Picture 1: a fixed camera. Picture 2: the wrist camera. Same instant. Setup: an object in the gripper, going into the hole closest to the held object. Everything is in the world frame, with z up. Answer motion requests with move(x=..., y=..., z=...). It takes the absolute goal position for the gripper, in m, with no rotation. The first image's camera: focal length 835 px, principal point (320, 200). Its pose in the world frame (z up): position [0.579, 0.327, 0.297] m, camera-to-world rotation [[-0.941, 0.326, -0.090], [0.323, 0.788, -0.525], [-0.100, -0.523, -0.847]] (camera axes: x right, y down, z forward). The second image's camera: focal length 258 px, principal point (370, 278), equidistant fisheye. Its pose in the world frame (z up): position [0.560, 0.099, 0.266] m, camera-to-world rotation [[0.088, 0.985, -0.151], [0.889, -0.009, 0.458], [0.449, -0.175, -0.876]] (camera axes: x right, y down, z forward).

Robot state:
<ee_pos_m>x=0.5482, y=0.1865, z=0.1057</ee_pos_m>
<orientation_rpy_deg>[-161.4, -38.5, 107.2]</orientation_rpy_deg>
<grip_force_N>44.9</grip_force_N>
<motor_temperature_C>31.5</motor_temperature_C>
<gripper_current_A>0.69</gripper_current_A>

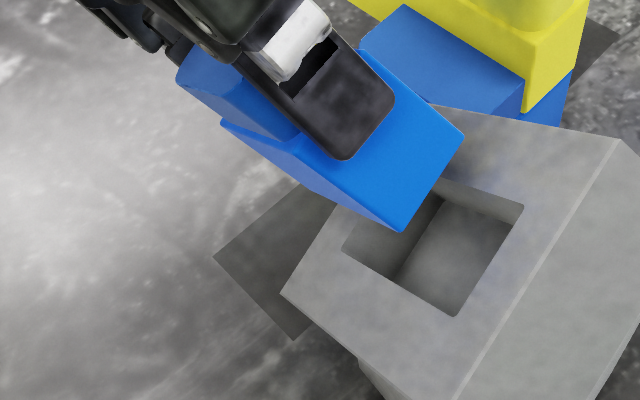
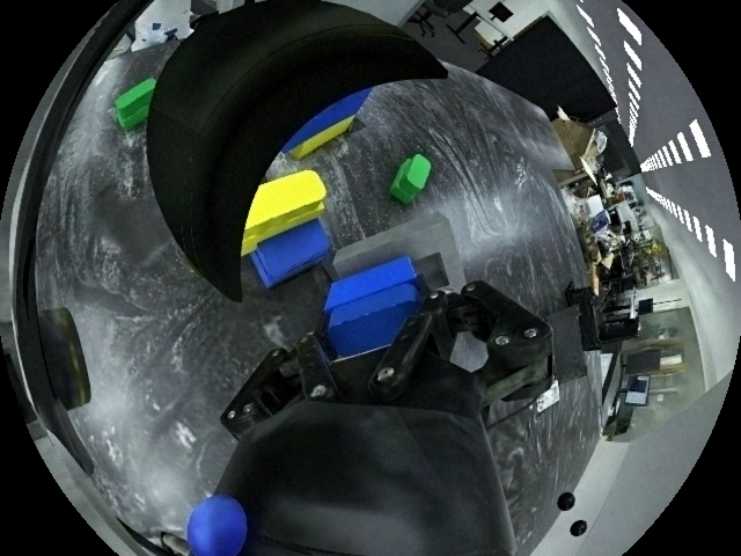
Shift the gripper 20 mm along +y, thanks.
move(x=0.5482, y=0.2065, z=0.1057)
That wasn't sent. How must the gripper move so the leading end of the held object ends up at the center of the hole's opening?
move(x=0.5462, y=0.2143, z=0.1107)
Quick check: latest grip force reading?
44.9 N
